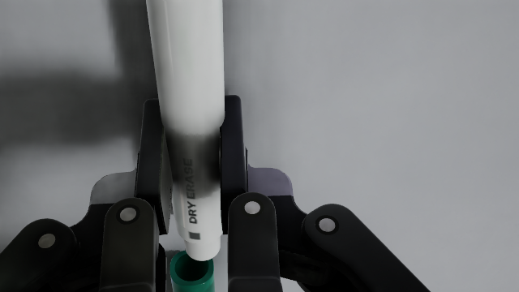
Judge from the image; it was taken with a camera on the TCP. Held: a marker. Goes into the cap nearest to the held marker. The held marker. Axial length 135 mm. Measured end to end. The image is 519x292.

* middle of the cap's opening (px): (191, 266)
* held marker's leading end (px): (202, 247)
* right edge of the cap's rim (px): (208, 264)
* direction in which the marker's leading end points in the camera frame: [-0.03, 0.73, 0.68]
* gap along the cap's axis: 23.4 mm
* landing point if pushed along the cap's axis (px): (205, 281)
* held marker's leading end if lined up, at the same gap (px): (188, 231)
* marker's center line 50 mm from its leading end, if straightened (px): (195, 151)
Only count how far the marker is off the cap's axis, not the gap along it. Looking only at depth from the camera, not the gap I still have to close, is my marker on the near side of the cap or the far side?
It's on the near side.
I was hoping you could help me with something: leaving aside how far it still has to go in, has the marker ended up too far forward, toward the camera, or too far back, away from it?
forward
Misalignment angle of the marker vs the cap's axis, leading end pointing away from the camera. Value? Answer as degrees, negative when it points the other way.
-0.1
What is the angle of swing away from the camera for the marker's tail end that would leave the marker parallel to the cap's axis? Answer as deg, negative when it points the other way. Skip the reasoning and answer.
-0.1
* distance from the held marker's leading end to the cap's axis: 9.6 mm
